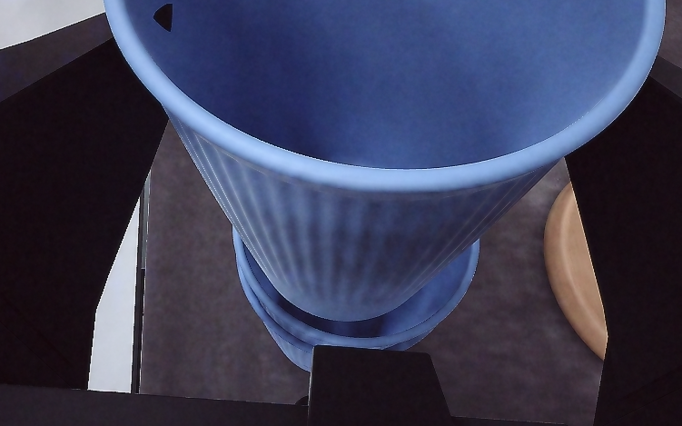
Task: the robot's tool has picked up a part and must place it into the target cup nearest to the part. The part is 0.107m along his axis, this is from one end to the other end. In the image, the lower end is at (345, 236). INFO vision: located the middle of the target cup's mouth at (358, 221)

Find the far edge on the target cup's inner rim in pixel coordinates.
(386, 129)
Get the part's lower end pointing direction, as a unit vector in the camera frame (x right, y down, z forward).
[-0.04, 0.45, 0.89]
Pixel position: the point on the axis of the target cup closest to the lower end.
(360, 215)
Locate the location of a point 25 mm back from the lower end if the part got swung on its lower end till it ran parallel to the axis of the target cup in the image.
(355, 201)
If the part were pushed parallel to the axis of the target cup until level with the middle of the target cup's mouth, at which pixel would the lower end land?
(344, 241)
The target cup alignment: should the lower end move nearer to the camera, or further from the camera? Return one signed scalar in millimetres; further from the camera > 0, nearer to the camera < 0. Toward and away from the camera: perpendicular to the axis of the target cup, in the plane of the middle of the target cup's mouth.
9
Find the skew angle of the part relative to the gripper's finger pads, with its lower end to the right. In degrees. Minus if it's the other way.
1
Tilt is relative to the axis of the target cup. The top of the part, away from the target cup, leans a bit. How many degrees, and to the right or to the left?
3° to the left
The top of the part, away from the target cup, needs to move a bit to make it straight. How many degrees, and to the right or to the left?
3° to the right
